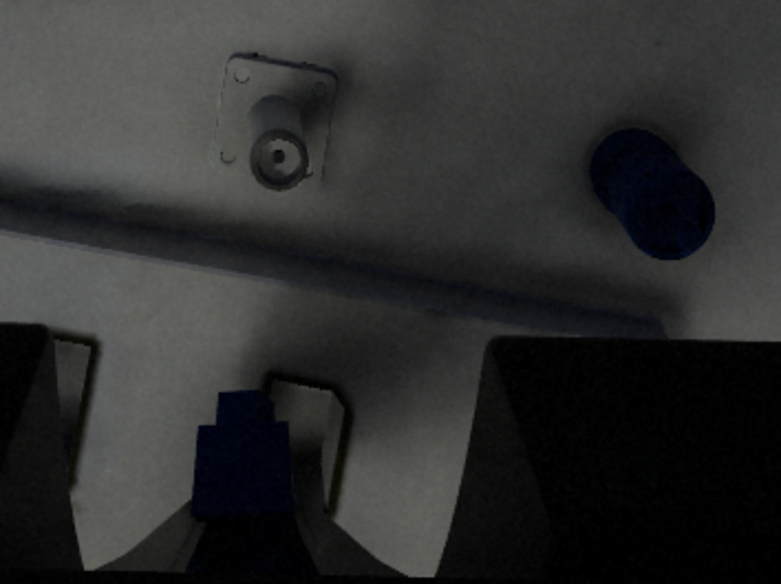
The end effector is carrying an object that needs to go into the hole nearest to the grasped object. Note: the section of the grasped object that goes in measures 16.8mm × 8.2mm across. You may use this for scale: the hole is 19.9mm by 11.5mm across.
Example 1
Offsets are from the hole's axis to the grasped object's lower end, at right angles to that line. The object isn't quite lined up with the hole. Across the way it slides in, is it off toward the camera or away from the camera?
toward
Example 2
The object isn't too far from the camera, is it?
No, it isn't.
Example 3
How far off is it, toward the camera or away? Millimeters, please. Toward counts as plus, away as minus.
+4.8 mm
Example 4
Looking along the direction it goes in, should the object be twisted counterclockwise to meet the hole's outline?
No.
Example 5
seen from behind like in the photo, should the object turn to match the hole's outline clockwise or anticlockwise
clockwise
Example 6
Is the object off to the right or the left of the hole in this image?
The left
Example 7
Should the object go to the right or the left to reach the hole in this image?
The right
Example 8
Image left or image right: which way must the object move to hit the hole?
Image right
